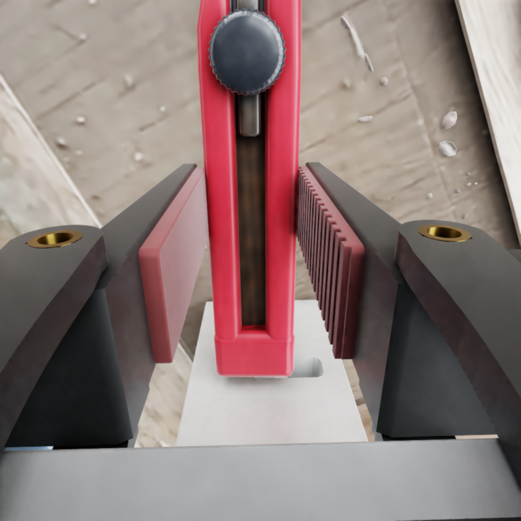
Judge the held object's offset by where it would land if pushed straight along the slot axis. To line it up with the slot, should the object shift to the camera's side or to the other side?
the other side
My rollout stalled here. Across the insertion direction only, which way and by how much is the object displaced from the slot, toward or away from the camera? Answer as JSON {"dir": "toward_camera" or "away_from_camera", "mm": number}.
{"dir": "toward_camera", "mm": 8.8}
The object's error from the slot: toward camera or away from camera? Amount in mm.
Toward camera, 8.8 mm.
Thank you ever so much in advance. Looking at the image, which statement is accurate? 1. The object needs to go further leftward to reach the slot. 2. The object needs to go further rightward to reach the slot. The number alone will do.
2
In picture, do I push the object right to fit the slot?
Yes
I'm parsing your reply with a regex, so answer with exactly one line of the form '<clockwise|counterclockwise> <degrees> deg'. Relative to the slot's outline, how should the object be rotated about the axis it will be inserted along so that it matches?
counterclockwise 2.4 deg
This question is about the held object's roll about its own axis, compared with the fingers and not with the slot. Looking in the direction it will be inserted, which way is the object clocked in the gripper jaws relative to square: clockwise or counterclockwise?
Clockwise
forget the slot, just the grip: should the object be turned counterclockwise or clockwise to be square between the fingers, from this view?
counterclockwise
